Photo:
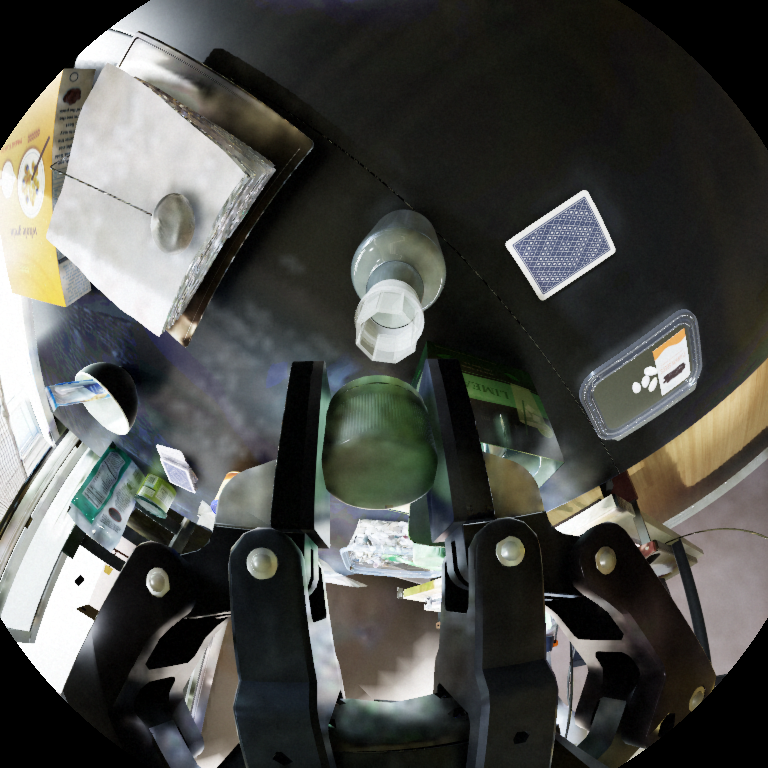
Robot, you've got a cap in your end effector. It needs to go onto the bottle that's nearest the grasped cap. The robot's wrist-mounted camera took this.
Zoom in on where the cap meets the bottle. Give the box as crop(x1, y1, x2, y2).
crop(250, 250, 580, 580)
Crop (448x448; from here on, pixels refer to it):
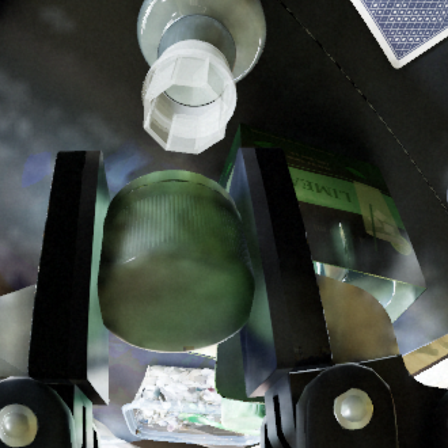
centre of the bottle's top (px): (185, 117)
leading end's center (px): (172, 226)
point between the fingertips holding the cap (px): (170, 182)
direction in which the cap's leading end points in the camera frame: [-0.05, -0.55, 0.84]
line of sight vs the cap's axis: 39°
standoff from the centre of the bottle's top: 29.4 mm
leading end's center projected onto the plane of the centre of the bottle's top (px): (186, 141)
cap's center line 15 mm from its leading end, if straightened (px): (161, 291)

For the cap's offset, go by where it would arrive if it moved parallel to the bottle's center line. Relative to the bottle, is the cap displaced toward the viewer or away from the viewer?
Away from the viewer

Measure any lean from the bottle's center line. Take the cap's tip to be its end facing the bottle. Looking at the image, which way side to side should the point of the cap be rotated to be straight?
Right

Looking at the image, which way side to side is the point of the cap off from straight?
Left

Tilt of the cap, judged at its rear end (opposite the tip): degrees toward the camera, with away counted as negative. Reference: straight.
6°
